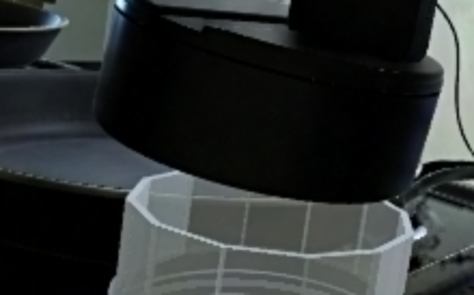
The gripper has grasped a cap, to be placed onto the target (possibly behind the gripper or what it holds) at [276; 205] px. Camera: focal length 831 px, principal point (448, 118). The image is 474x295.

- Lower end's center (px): (259, 142)
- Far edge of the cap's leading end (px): (267, 107)
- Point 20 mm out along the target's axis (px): (292, 94)
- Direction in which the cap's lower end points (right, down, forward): [-0.28, 0.94, 0.18]
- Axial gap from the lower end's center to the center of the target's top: 10 mm
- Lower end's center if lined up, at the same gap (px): (284, 149)
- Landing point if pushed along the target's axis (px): (251, 198)

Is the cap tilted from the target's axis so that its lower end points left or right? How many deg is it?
Left, 6.1°

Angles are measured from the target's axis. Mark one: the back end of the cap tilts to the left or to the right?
right

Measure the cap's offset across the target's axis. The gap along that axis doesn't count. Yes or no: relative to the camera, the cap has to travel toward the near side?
Yes

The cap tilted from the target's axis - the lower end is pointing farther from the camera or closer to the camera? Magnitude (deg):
Farther, 2.8°

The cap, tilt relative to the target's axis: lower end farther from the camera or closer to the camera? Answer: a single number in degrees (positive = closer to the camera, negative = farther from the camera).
-2.8

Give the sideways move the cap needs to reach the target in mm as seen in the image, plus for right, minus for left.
+4 mm

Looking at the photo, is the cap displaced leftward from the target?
Yes
